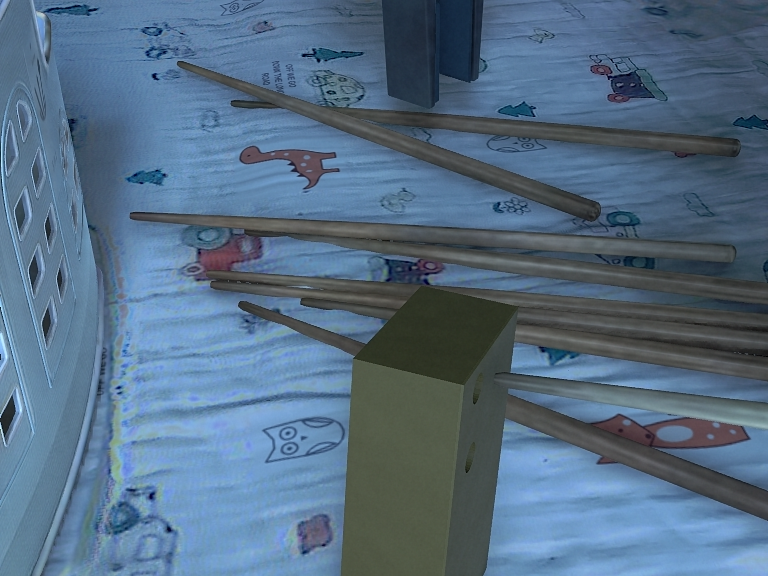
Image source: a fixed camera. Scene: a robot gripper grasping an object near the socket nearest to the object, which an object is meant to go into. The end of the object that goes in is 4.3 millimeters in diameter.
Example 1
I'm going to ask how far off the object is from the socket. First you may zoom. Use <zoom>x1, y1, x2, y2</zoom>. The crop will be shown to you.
<zoom>420, 290, 590, 460</zoom>
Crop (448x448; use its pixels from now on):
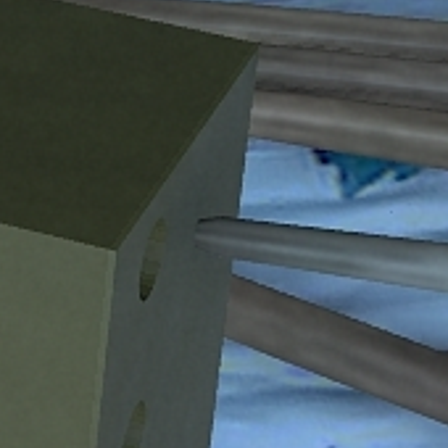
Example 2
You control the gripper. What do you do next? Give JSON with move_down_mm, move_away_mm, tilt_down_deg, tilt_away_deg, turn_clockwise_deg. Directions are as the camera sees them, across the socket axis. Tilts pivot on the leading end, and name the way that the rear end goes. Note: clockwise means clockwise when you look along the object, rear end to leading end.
{"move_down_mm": 3.2, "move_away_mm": -1.2, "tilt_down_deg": 5, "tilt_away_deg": 5, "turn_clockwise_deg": 0}
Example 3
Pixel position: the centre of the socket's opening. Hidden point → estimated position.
[152, 259]
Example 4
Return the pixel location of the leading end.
[198, 233]
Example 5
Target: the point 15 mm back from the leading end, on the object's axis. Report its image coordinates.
[363, 256]
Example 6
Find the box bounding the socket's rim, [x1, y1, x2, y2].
[139, 217, 165, 301]
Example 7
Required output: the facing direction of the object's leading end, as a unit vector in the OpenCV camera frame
[-0.92, -0.10, 0.39]
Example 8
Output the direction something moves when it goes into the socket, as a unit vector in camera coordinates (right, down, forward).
[-0.93, -0.20, 0.31]
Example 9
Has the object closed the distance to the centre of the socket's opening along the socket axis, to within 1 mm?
no
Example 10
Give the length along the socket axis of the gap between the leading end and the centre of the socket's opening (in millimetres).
3.3
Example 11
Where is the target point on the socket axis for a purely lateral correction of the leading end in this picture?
[187, 267]
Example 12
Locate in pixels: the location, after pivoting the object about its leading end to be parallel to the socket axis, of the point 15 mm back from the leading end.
[363, 272]
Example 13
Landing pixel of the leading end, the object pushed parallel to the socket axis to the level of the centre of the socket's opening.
[163, 225]
